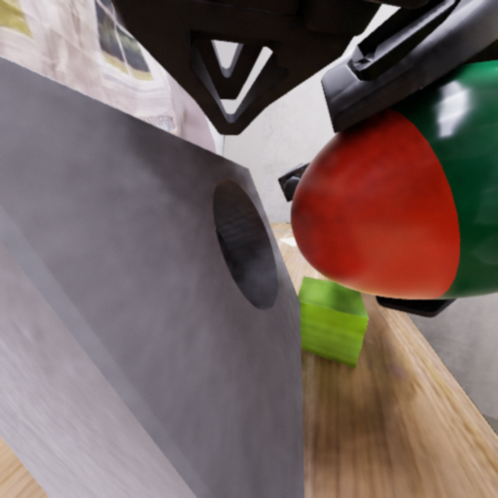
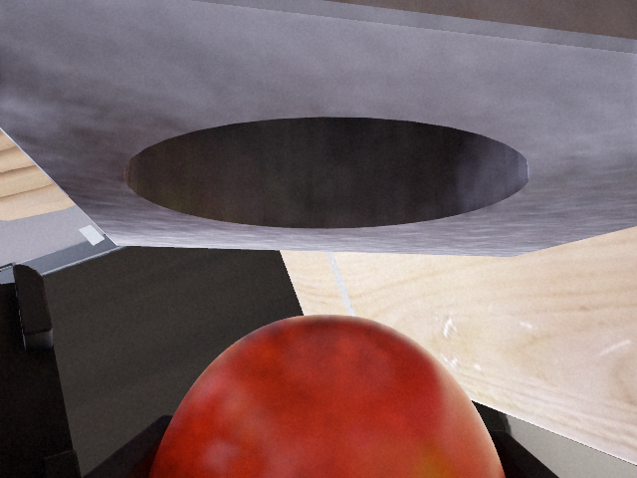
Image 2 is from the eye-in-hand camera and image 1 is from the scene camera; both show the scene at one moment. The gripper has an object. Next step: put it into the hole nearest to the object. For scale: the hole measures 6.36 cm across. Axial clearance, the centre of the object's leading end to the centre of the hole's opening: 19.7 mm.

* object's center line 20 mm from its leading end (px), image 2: (326, 433)

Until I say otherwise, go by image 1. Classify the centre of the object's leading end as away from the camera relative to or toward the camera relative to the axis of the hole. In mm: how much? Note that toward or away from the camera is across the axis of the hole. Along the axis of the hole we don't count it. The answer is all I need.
toward, 8.0 mm
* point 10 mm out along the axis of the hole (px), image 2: (326, 251)
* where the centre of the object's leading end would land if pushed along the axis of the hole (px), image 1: (251, 251)
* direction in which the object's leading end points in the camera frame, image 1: [-0.88, 0.30, 0.37]
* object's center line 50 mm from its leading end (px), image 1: (464, 182)
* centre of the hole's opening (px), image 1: (254, 242)
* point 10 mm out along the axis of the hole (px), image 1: (273, 236)
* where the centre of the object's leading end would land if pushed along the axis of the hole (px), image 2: (325, 204)
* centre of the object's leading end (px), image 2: (326, 314)
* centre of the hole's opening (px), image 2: (326, 192)

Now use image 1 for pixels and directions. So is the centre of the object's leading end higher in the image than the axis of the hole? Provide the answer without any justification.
no
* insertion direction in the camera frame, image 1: [-0.88, 0.29, 0.37]
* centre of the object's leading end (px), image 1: (294, 237)
